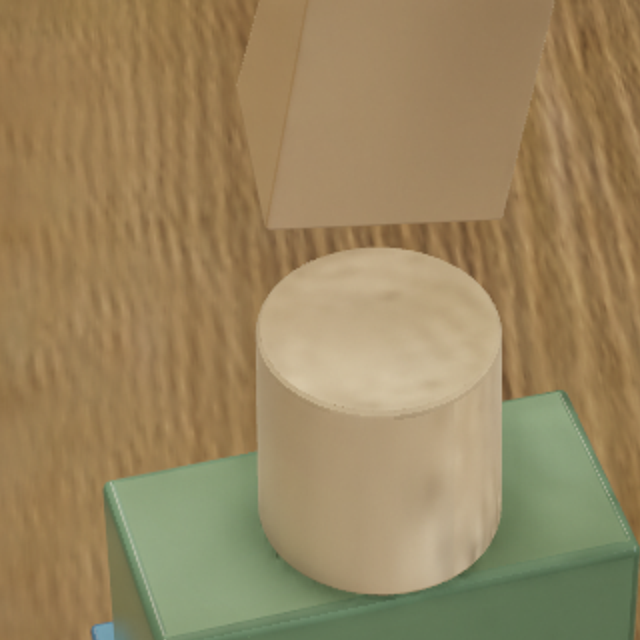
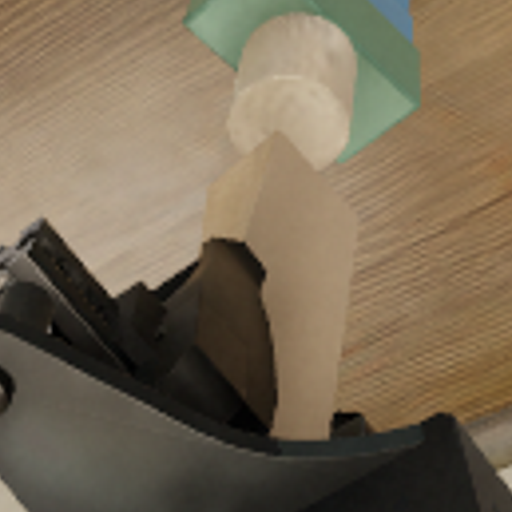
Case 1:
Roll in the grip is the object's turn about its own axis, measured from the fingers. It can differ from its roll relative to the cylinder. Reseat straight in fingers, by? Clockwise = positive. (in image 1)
+6°
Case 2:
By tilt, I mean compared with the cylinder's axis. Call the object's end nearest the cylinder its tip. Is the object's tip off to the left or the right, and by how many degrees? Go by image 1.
The left, 10°
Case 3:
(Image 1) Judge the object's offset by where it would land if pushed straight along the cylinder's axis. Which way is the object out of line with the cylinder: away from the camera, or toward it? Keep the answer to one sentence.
It is out of line toward the camera.
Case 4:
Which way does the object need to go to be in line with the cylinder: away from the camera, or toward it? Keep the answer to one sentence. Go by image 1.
It needs to go away from the camera.
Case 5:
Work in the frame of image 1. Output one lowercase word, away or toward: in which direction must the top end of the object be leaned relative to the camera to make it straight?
away
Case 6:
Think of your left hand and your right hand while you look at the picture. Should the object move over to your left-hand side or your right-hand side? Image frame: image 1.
It should move over to the right-hand side.
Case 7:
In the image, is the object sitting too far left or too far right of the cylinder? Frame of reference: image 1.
Left
